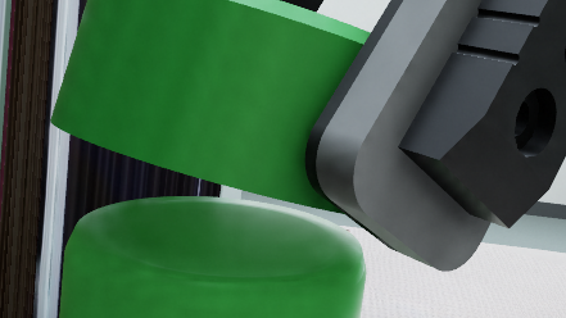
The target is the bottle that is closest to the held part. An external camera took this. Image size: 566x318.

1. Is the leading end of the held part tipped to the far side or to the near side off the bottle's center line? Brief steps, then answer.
If it were straight, the held part would be seen about 77° from end-on
It's seen about 85° from end-on
Its top leans 85 - 77 = 8° to the far side, so its leading end points to the near side
Answer: Near side
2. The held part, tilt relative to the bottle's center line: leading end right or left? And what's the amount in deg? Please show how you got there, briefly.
Leading end at (233, 168)
10 mm back along its center line: (259, 84)
If it were straight, that would be at (243, 81)
The difference has a component of 15.5 px right
At about 8.95 px/mm, that's 15.5 / 8.95 = 1.7 mm
Its top leans asin(1.7 / 10) = 10° that way, so its leading end points left
Answer: 10 degrees left
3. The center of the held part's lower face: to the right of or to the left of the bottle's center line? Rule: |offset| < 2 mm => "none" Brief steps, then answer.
Leading end at (233, 168), bottle at (224, 234)
Gap along the axis ≈ 8.0 mm
Pushed straight on, it lands at (226, 235)
Its miss has a component of 2.1 px right
Scale that way ≈ 8.8 px/mm
Offset = 2.1 / 8.8 = 0.2 mm
Answer: none
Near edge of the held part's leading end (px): (237, 189)
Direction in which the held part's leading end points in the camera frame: [-0.28, 0.96, -0.03]
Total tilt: 13 degrees
